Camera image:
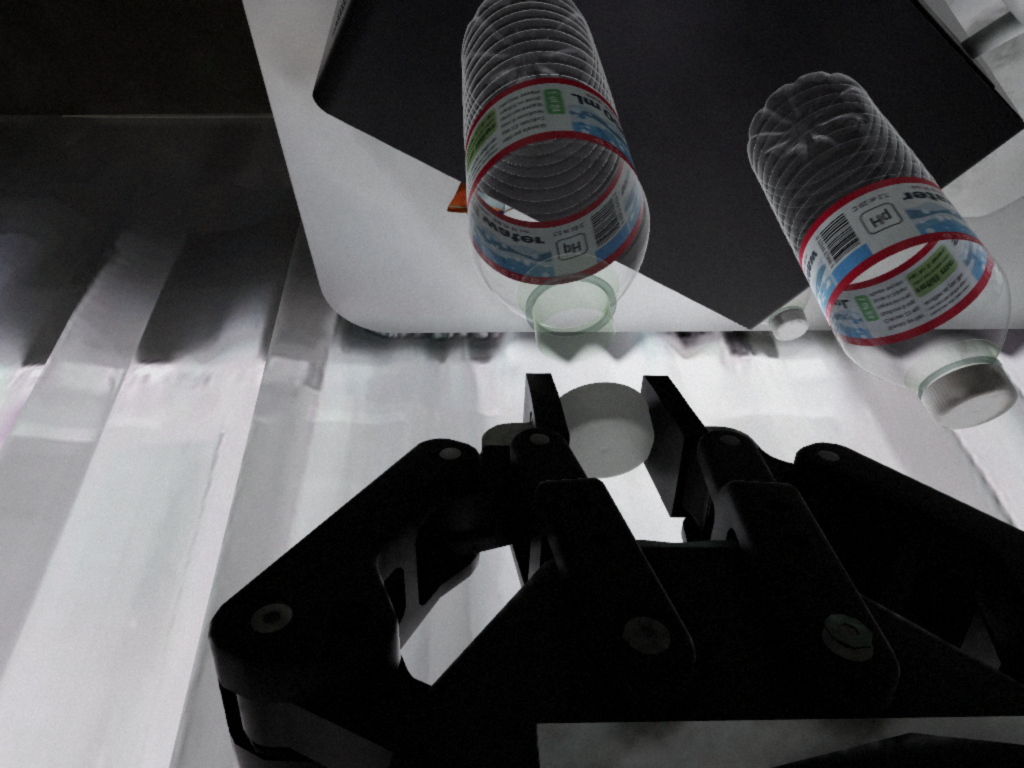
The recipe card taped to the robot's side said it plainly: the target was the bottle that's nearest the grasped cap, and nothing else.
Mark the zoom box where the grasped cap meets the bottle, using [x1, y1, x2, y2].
[470, 210, 770, 510]
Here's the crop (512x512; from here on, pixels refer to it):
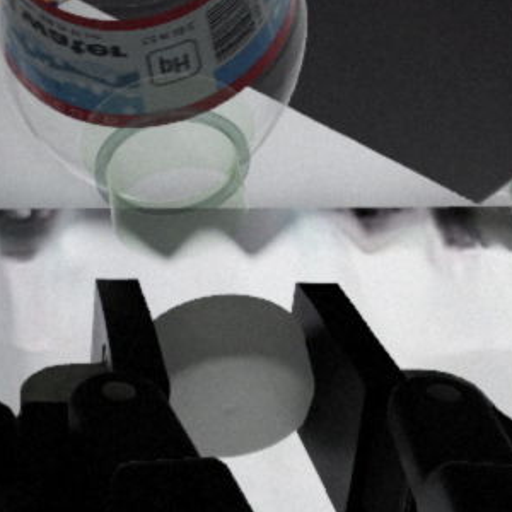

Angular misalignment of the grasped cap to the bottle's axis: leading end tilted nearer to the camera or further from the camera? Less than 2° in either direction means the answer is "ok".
further

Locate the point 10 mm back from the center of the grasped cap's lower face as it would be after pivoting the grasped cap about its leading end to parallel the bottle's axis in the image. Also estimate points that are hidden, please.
(227, 408)

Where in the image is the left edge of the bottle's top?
(95, 185)

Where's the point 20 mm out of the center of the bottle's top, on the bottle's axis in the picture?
(186, 255)

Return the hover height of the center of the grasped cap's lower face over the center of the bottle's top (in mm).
39.6

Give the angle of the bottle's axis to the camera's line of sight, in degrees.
46

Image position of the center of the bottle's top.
(172, 171)

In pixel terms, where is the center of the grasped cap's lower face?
(218, 354)

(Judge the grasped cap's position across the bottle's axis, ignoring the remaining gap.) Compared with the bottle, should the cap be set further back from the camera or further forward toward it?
Further forward

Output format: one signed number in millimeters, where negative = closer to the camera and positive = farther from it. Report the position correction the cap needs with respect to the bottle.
-1.9
